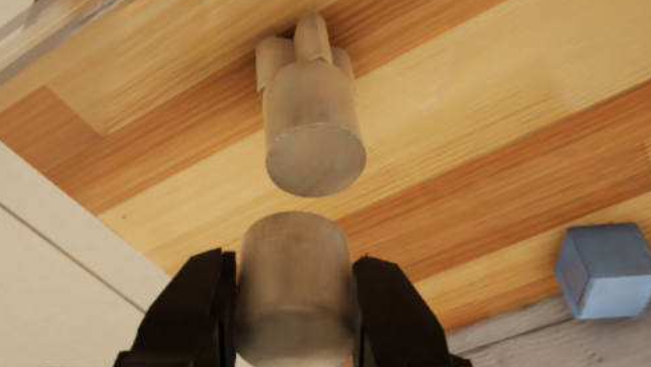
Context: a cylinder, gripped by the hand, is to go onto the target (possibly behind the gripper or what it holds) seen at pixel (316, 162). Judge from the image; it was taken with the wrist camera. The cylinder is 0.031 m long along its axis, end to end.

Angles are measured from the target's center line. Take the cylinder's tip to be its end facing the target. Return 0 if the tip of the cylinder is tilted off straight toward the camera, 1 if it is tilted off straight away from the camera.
1
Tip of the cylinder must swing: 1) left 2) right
1
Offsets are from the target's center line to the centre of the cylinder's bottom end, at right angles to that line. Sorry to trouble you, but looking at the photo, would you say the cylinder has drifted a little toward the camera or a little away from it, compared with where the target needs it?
away
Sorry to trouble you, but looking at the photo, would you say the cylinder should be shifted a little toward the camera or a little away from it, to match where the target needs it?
toward
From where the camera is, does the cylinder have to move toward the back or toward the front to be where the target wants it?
front
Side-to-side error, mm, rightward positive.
-8 mm
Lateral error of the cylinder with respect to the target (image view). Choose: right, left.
Left
